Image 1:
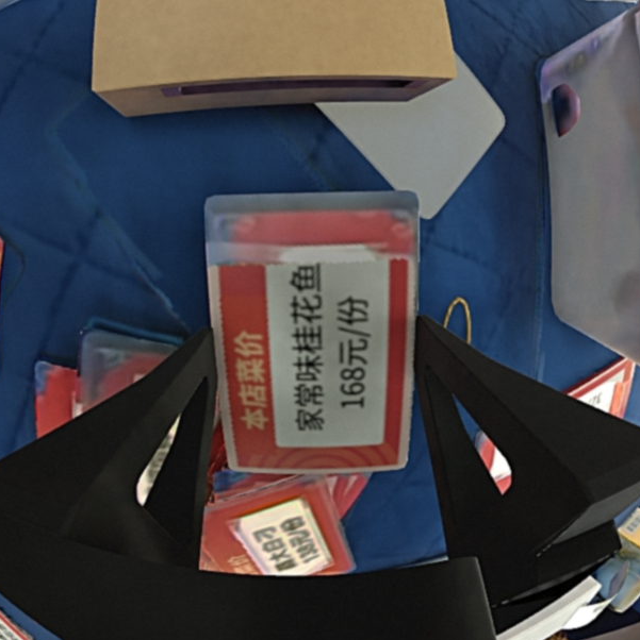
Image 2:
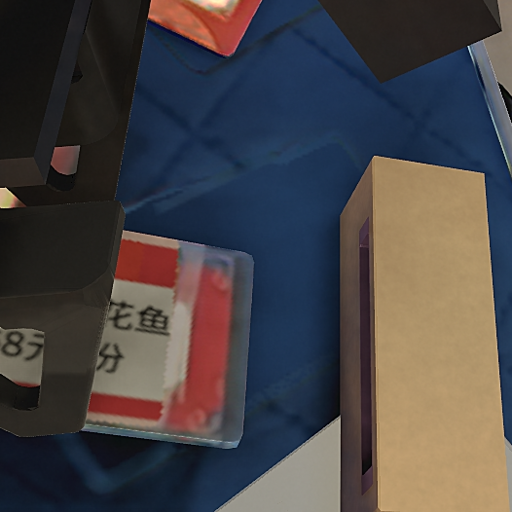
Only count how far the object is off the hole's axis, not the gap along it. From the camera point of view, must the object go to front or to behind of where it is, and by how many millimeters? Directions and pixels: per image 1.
To front, 3.2 mm
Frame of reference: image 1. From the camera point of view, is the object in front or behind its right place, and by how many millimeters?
Behind, 3.2 mm
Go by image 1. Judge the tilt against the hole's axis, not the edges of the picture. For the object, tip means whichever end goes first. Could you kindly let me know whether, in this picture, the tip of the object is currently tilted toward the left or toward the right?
The tip is tilted toward the right.
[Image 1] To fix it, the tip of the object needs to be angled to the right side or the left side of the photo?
It needs to be angled to the left side.
